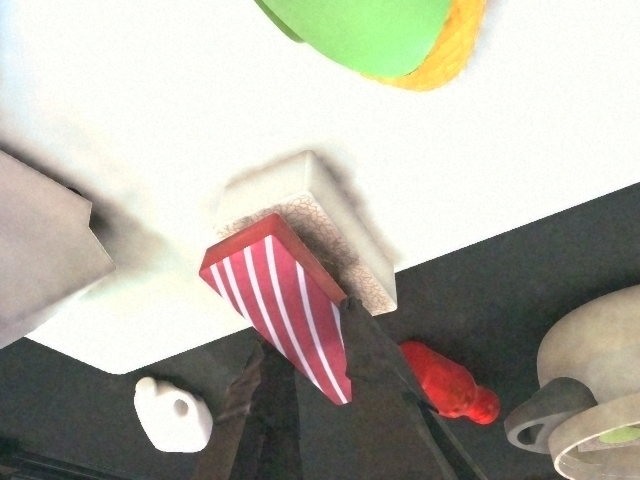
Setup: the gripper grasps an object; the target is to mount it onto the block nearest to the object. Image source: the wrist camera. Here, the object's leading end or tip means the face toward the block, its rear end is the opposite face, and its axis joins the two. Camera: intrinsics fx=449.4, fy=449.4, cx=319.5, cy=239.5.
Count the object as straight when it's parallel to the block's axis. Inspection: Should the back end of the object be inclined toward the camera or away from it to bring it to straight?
The back end should be inclined 11° away from the camera.
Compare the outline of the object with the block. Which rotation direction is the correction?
Clockwise
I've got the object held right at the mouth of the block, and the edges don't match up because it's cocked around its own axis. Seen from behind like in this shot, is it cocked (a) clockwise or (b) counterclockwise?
b
